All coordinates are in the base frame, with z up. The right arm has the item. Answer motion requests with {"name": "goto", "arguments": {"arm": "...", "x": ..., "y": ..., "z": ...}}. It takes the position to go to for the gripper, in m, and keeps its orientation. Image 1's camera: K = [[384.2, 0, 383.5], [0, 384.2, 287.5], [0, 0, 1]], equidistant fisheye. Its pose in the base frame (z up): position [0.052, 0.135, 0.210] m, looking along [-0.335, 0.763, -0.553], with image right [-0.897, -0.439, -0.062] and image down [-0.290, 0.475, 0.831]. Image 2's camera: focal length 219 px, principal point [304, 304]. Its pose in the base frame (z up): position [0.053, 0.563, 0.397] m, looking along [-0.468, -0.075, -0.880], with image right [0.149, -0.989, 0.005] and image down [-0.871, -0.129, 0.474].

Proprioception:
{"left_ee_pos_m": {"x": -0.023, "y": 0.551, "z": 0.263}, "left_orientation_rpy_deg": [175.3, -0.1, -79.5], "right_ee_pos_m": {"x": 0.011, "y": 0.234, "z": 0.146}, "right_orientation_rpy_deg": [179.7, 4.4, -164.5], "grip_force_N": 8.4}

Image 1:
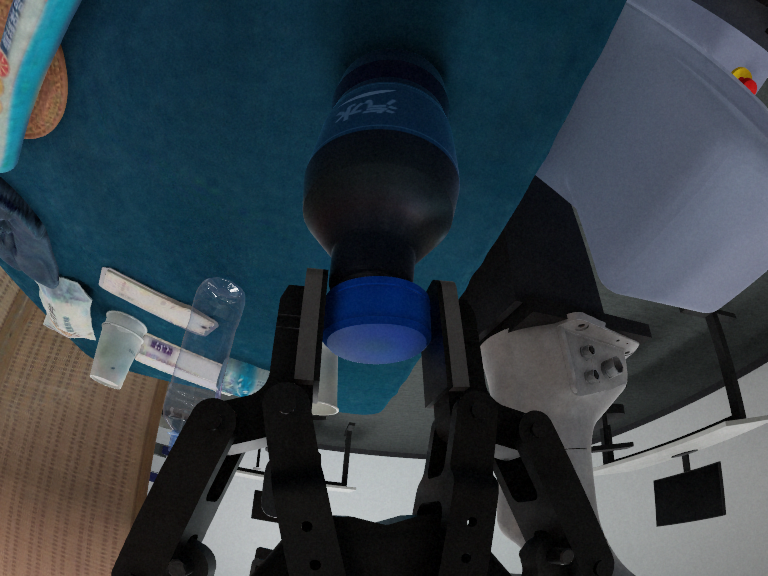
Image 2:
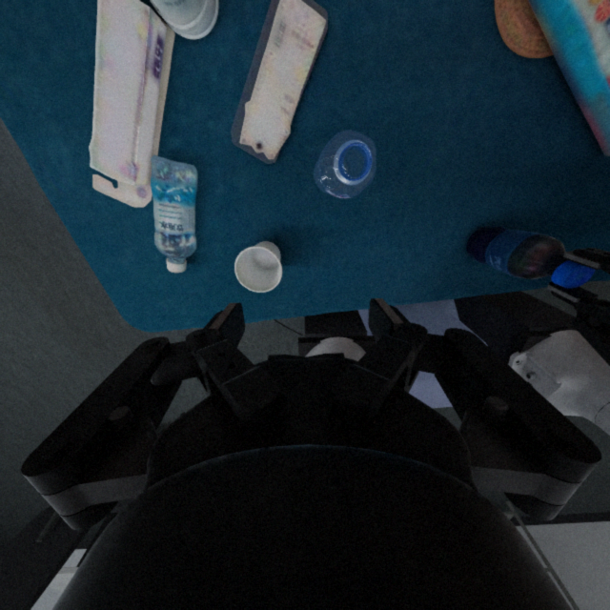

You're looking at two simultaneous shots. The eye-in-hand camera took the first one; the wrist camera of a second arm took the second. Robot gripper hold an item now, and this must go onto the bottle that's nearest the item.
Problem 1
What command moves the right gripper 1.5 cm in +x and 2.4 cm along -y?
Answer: {"name": "goto", "arguments": {"arm": "right", "x": 0.026, "y": 0.210, "z": 0.146}}
